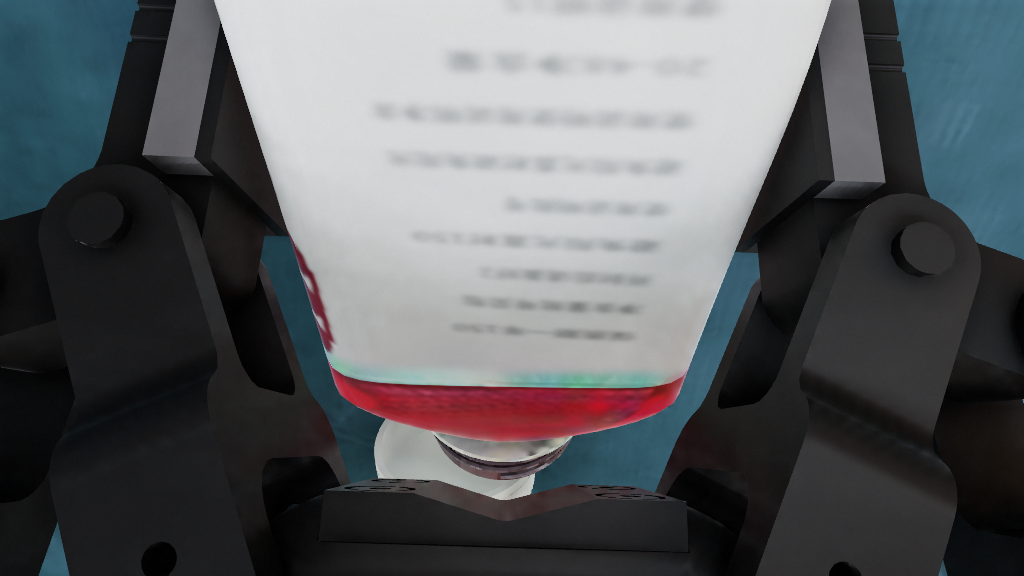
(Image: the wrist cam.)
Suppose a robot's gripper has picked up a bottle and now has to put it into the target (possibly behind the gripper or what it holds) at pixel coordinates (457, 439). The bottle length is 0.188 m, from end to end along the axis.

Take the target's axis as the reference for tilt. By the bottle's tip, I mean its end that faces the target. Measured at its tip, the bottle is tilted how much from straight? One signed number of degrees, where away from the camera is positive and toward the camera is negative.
+14°
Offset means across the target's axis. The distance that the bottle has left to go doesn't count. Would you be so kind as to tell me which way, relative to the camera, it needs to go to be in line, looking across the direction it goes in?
Away from the camera
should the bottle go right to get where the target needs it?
no
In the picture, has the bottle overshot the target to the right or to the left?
It has overshot to the right.
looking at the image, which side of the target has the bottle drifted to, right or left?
right
